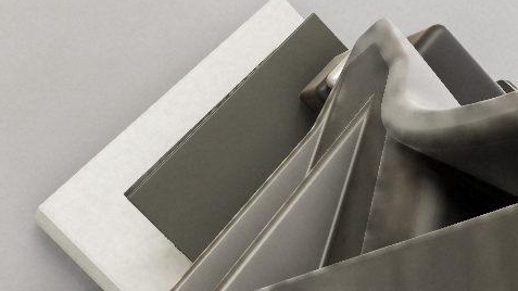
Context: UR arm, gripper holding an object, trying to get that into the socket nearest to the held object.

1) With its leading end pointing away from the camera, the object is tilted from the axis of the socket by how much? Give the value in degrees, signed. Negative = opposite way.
7.8
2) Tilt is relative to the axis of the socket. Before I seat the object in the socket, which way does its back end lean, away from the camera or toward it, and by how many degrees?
Toward the camera, by 7.8 degrees.
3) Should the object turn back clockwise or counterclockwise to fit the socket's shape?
clockwise
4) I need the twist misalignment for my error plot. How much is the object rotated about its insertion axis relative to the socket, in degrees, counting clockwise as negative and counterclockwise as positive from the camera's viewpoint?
1.5°
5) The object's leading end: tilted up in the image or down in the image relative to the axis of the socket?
Up
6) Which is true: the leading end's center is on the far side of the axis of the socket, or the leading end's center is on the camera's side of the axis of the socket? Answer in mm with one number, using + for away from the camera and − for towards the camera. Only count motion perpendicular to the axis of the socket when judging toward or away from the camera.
-5.7
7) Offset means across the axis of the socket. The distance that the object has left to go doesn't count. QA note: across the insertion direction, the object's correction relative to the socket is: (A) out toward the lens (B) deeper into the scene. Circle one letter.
B
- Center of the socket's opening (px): (272, 182)
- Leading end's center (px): (302, 179)
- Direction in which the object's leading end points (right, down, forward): [-0.29, 0.13, 0.95]
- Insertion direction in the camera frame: [-0.38, 0.26, 0.89]
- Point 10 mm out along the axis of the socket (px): (284, 178)
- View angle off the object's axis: 19.1 degrees
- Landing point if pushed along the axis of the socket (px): (259, 194)
